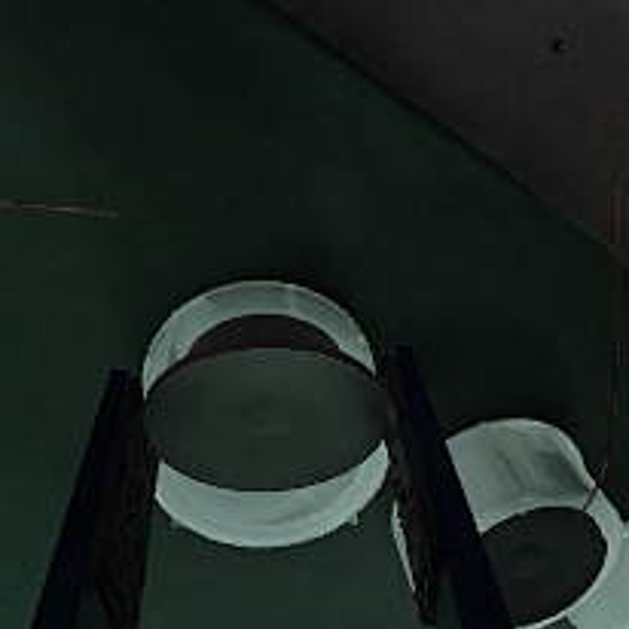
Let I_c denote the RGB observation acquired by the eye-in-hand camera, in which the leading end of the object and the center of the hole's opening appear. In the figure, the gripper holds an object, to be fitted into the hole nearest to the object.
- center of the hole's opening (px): (266, 456)
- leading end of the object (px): (263, 360)
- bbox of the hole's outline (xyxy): [165, 370, 366, 531]
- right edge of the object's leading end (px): (337, 354)
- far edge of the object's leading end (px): (269, 405)
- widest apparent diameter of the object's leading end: 148 px
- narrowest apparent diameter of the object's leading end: 96 px
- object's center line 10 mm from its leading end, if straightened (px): (266, 381)
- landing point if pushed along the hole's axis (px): (262, 350)

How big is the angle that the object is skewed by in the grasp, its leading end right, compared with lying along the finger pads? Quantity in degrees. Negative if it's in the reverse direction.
0

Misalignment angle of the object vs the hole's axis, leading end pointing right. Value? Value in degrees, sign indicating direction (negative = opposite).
3

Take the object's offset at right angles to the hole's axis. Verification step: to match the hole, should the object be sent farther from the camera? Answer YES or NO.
YES

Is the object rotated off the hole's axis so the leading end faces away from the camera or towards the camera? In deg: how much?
21° towards
